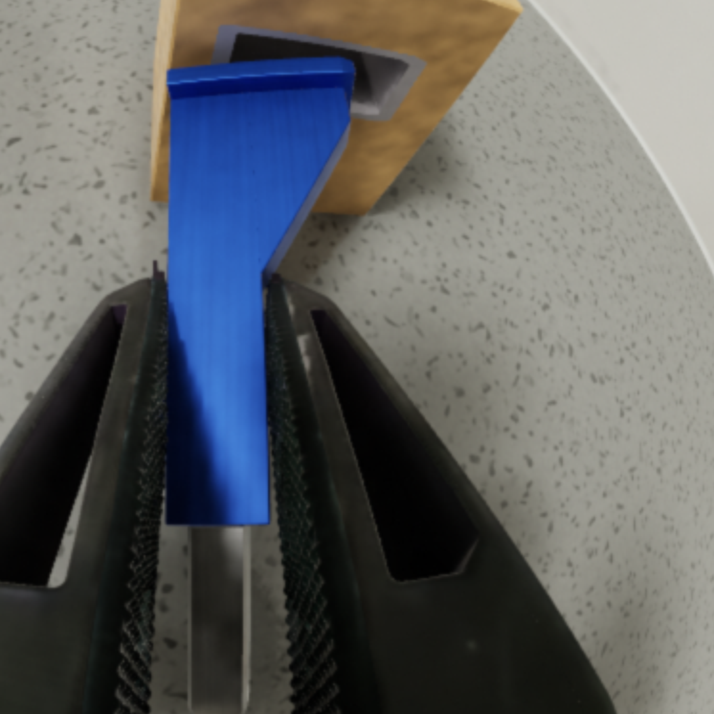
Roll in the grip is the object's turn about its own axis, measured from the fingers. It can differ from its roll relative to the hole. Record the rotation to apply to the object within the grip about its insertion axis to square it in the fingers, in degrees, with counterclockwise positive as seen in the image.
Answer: -6.6°

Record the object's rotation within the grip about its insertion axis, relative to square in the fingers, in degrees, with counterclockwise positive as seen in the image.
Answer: +6.6°

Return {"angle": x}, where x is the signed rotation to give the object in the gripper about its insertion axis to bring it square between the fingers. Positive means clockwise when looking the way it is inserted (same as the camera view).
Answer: {"angle": 6.6}

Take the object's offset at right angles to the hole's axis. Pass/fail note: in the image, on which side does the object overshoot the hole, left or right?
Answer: Left

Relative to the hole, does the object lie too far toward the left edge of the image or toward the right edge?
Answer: It lies too far toward the left edge.

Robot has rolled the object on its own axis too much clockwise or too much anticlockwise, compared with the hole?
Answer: anticlockwise

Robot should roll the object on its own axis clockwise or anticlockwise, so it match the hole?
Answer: clockwise
